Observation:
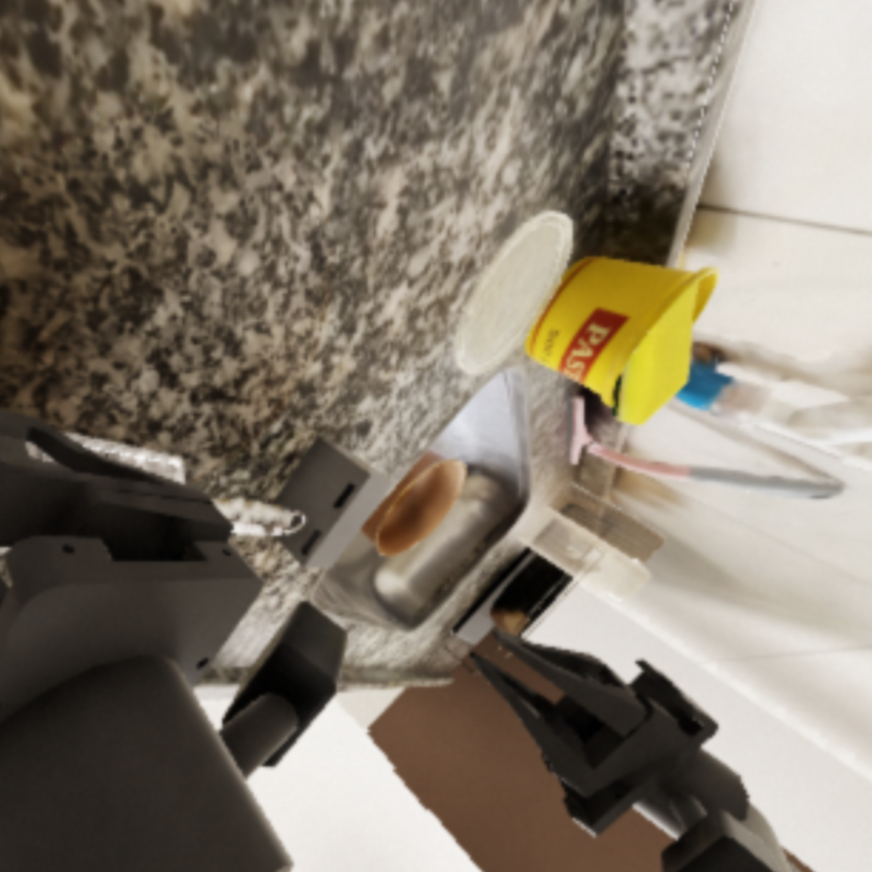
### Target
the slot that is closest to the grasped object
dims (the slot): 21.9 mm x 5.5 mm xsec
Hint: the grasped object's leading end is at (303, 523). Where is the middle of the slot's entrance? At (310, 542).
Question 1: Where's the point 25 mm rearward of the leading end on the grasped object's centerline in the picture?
(281, 521)

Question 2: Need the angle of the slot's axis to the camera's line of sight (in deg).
30

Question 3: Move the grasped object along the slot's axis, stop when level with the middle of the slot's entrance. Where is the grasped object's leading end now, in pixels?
(313, 524)

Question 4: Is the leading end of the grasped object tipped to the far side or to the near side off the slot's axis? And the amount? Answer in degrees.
2 degrees to the near side

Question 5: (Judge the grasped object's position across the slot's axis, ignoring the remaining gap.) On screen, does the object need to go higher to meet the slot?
No

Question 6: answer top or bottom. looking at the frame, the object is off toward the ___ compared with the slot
top

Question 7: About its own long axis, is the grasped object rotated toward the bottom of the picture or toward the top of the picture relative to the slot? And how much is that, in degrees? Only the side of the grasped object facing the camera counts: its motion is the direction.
Can't tell exactly from this view: somewhere between 15 degrees up and 13 degrees down. A closer look or another angle would help.

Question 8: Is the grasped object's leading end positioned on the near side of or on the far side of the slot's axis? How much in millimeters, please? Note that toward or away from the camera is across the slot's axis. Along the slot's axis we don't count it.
Can't tell exactly from this view: probably between 2 mm to the near side and 7 mm to the far side. I'd look again from closer, or from another side.

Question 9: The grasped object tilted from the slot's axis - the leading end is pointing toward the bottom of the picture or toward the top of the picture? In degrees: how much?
1 degree up
